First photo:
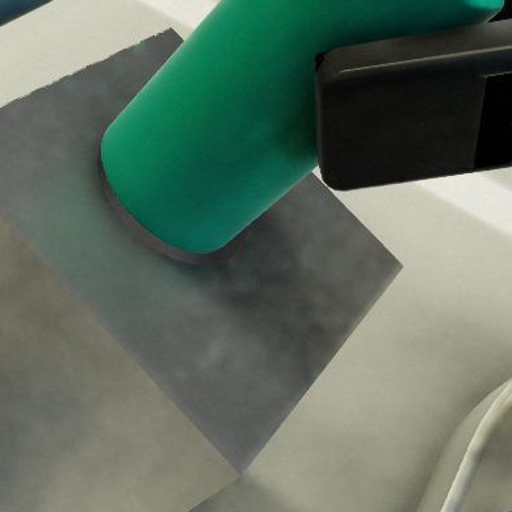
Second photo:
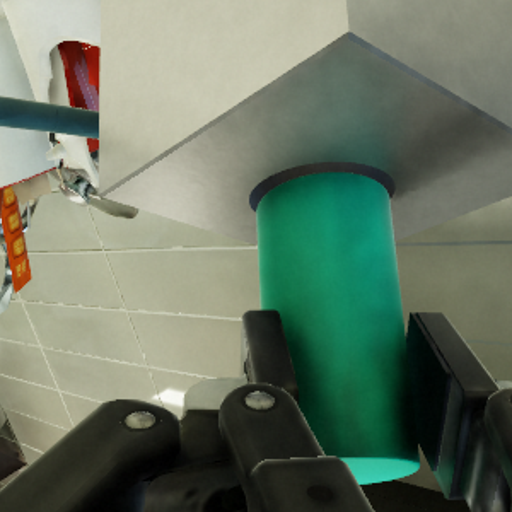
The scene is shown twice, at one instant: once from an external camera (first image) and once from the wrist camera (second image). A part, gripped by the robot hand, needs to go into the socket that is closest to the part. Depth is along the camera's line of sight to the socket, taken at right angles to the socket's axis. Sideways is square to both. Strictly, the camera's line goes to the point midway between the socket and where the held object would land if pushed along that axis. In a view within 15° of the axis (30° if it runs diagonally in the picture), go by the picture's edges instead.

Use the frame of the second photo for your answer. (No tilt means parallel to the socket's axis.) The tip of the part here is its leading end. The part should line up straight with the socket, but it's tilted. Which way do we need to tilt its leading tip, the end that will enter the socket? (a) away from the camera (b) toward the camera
b
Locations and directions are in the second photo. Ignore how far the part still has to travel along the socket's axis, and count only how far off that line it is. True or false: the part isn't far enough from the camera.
False
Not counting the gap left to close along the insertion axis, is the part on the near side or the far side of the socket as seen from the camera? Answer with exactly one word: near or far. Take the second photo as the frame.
far
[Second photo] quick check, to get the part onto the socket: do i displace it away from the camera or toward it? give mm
toward the camera, 2.3 mm
